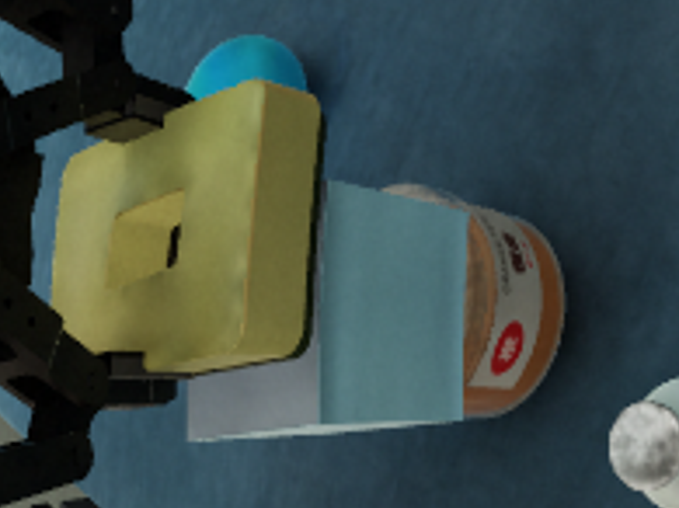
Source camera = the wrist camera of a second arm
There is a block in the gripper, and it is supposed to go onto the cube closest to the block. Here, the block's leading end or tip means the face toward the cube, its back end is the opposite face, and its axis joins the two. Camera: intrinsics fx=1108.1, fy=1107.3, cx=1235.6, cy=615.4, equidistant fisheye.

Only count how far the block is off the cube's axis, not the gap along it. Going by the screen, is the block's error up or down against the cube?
The error is up on the screen.
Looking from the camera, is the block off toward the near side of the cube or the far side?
Far side
